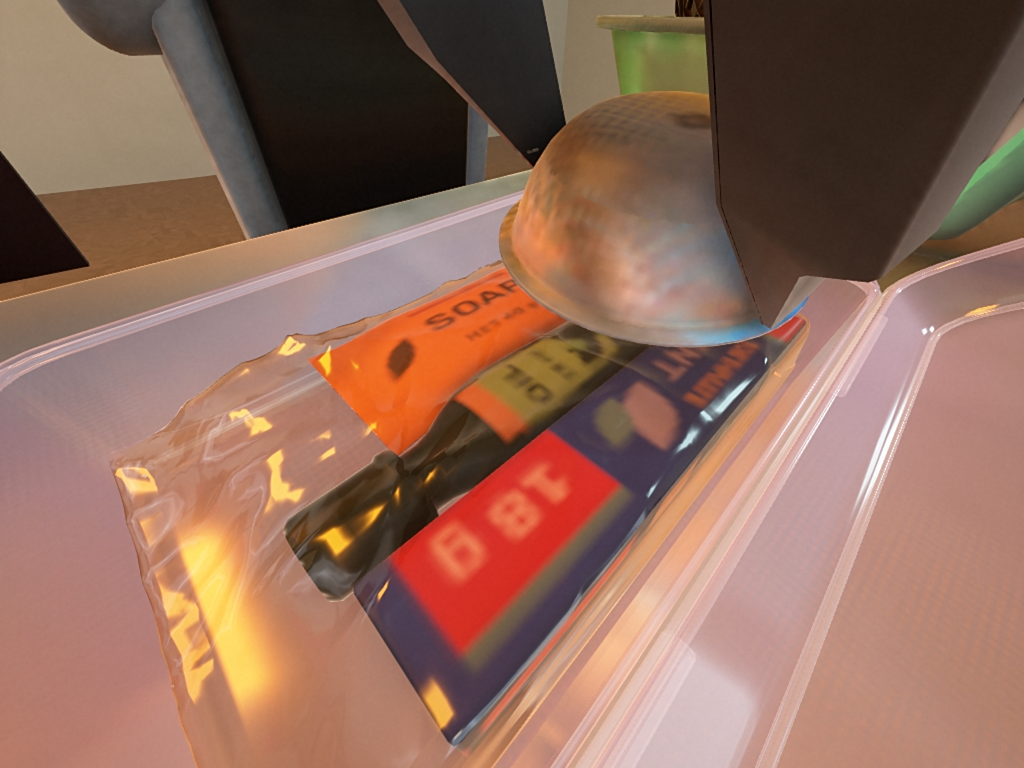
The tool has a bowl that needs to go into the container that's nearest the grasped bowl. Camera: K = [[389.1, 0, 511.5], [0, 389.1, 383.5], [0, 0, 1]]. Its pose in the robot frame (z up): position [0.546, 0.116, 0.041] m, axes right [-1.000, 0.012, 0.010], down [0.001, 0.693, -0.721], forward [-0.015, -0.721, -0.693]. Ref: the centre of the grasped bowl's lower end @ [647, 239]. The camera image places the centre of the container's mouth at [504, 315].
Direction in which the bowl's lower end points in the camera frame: [0.01, 0.62, 0.78]
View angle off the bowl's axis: 60°
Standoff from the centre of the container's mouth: 14.3 mm
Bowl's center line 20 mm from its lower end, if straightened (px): [678, 116]
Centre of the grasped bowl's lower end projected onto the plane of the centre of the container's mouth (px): [630, 303]
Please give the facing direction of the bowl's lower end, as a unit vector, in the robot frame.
[-0.02, -0.14, -0.99]
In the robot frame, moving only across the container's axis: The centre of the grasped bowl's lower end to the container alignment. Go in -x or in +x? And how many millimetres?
+x, 27.6 mm
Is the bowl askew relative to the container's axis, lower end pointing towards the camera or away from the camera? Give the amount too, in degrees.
Away, 8°
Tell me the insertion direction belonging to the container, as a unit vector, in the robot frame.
[0.00, 0.00, -1.00]
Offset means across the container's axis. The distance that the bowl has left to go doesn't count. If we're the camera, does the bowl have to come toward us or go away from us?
toward us
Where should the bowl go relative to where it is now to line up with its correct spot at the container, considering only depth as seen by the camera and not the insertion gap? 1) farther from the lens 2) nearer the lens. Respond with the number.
2
